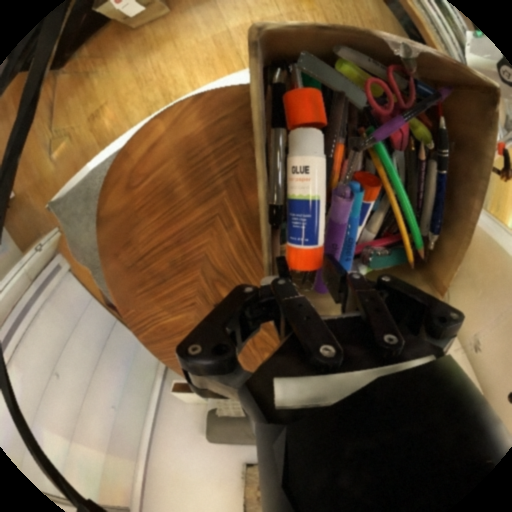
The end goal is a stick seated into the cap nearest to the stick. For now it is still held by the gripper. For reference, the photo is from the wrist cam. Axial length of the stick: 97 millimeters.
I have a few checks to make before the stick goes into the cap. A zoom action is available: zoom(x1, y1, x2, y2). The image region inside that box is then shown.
zoom(220, 80, 410, 270)
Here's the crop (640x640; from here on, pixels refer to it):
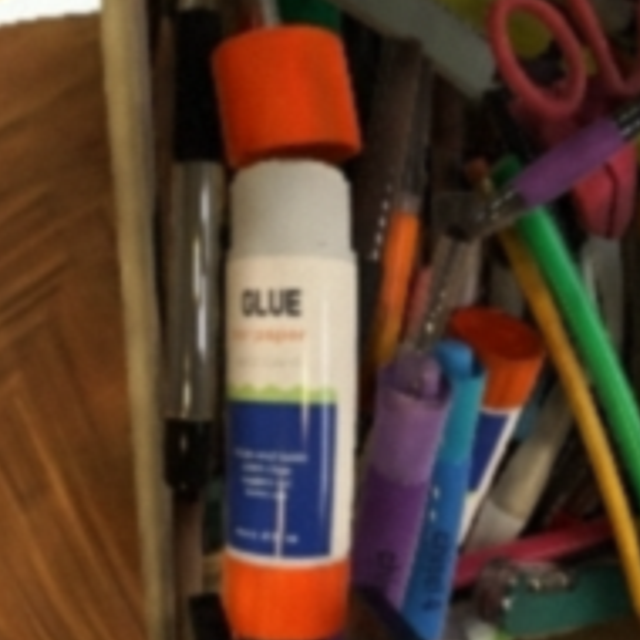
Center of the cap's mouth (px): [295, 157]
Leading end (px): [288, 172]
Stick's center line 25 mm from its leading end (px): [293, 288]
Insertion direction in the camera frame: [-0.16, -0.93, -0.32]
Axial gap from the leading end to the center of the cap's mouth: 3.1 mm
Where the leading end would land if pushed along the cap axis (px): [286, 158]
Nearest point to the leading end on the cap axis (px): [297, 171]
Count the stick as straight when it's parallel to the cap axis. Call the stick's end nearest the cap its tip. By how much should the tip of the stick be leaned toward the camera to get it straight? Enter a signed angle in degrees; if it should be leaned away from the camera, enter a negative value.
5°
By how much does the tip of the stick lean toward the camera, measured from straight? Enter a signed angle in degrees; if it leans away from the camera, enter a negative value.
-5°
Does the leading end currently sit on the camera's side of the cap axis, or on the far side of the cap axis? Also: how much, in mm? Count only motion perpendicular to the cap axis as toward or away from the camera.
Unclear from this view: probably between 12.0 mm to the camera's side and 2.0 mm to the far side. A closer look or another angle would help.
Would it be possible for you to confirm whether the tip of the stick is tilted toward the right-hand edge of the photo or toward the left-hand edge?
It is tilted toward the right-hand edge.
